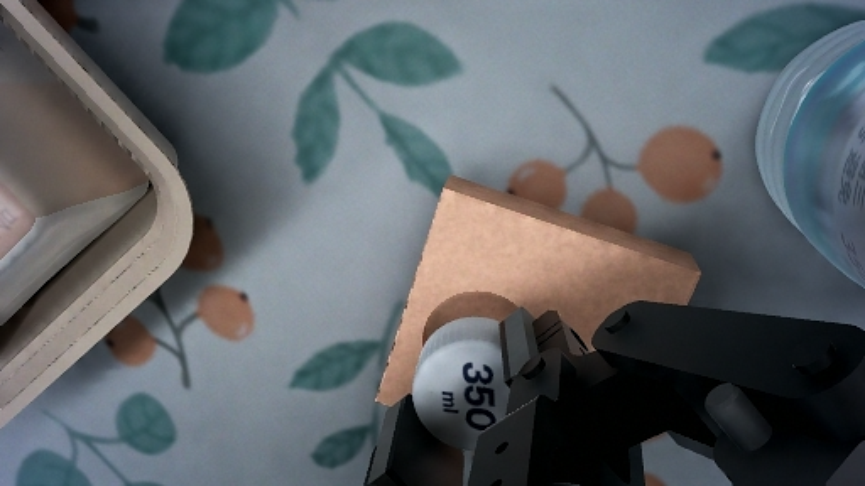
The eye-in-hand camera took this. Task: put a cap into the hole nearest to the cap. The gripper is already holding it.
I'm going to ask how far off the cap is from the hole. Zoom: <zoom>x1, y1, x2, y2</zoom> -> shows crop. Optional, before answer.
<zoom>340, 196, 630, 486</zoom>
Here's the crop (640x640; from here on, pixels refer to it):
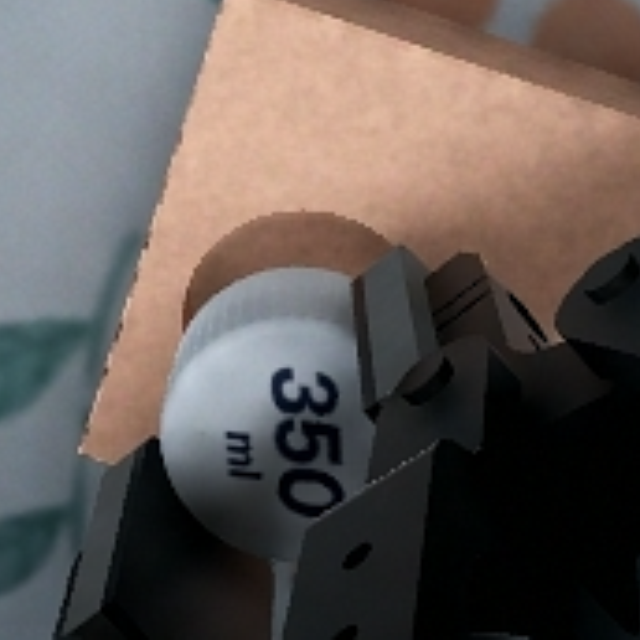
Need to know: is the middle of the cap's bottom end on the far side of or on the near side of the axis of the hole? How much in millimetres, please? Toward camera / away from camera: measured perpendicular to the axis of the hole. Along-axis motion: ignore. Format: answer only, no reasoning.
4.2 mm to the near side
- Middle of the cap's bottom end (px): (302, 385)
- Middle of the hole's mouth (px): (306, 327)
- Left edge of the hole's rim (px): (183, 305)
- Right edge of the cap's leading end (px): (430, 407)
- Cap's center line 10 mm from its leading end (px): (297, 427)
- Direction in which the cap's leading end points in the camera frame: [0.10, -0.30, 0.95]
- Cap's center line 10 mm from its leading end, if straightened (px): (295, 427)
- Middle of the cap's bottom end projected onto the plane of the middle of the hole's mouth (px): (316, 298)
